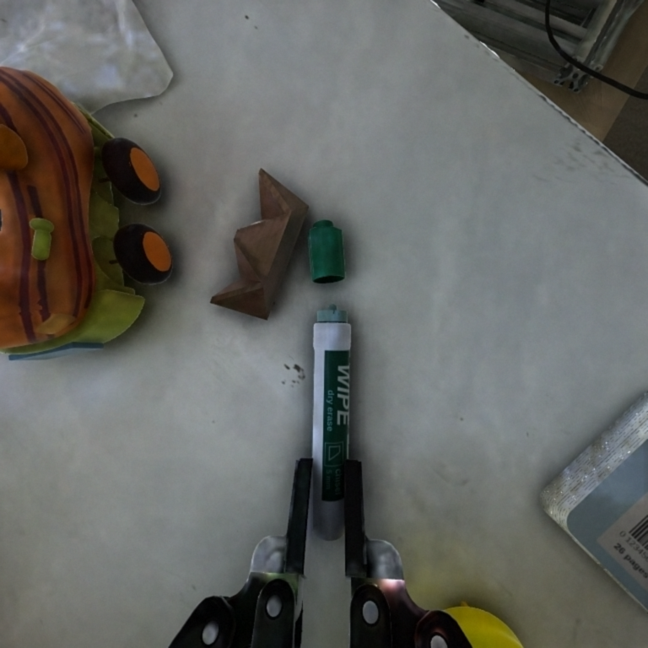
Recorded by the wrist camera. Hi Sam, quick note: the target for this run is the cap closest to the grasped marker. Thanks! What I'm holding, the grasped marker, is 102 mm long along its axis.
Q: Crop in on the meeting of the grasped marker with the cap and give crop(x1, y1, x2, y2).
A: crop(240, 250, 410, 420)
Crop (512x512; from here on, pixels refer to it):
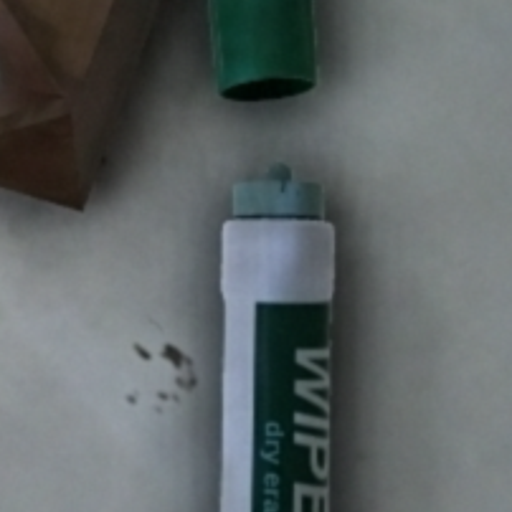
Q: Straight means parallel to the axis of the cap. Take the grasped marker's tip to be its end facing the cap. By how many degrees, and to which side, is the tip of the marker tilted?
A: 7° to the right
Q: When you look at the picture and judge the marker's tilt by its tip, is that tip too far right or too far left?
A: The tip is too far right.
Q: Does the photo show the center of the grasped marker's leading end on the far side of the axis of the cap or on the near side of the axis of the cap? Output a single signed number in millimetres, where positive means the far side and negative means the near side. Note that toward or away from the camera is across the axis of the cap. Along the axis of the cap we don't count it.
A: -1.7
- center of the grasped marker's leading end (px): (279, 161)
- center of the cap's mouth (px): (267, 89)
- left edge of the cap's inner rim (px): (221, 95)
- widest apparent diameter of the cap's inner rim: 93 px
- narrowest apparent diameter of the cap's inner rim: 21 px
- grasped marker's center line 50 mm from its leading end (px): (274, 486)
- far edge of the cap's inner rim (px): (268, 99)
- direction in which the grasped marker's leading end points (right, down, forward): [0.02, -1.00, 0.05]
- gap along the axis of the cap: 11.9 mm
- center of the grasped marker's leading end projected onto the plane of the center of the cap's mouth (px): (272, 87)
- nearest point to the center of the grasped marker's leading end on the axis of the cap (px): (274, 163)
